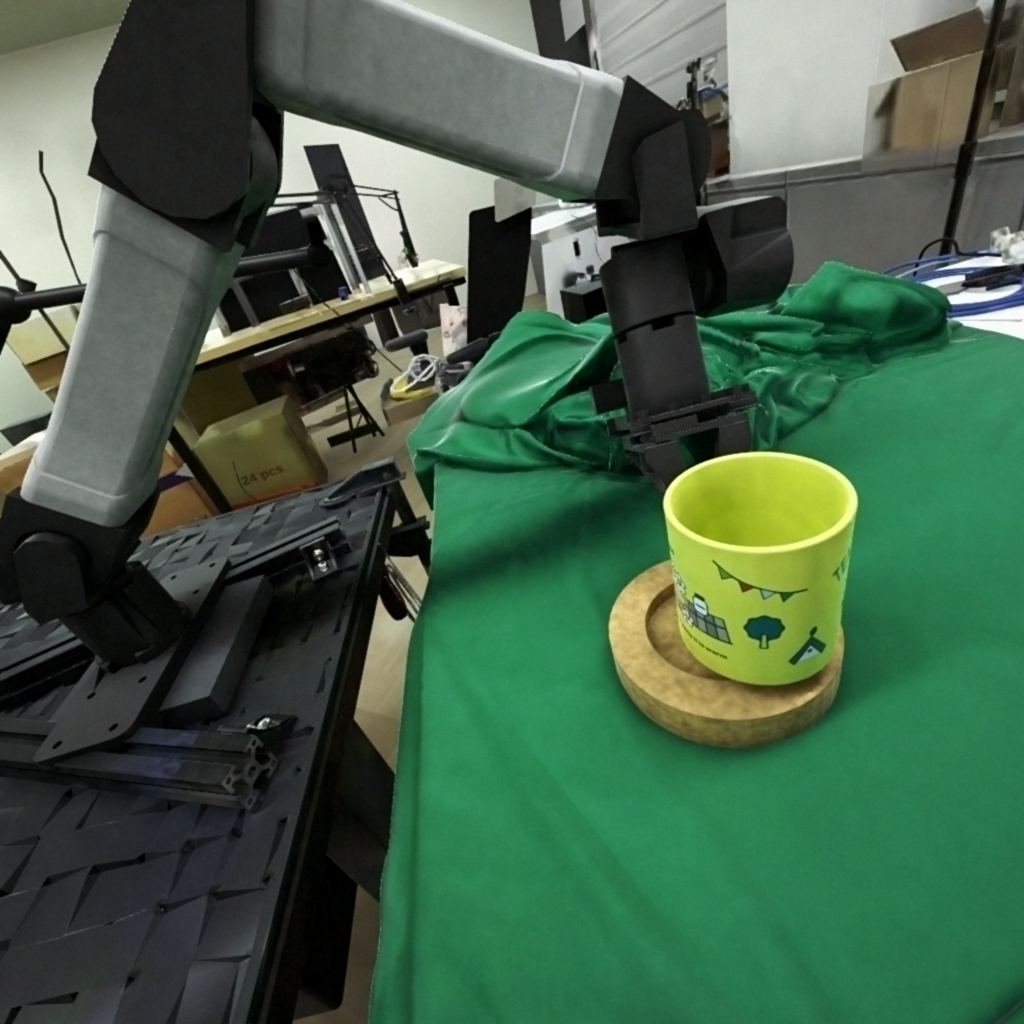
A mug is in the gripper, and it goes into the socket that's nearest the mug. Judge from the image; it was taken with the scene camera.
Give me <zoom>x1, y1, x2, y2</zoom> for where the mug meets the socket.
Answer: <zoom>540, 460, 930, 850</zoom>
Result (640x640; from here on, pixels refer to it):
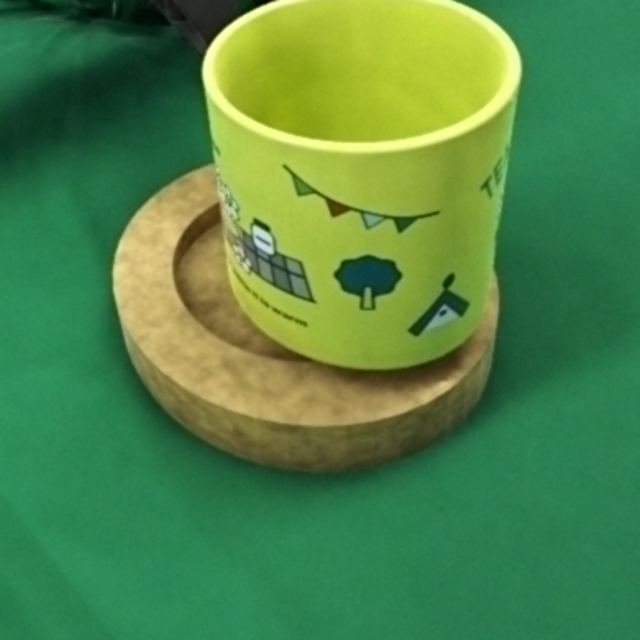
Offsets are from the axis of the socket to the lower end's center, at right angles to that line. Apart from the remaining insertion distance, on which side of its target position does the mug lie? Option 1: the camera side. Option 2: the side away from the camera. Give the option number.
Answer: 1
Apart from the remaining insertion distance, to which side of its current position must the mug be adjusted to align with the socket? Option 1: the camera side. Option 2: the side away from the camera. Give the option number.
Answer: 2
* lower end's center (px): (350, 275)
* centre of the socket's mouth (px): (289, 265)
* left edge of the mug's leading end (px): (230, 269)
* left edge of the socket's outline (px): (172, 259)
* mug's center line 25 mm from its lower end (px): (350, 225)
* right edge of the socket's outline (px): (419, 271)
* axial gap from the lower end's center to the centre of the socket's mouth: 12.1 mm
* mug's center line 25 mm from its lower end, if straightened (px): (350, 226)
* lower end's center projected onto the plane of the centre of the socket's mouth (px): (350, 297)
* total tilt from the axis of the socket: 1°
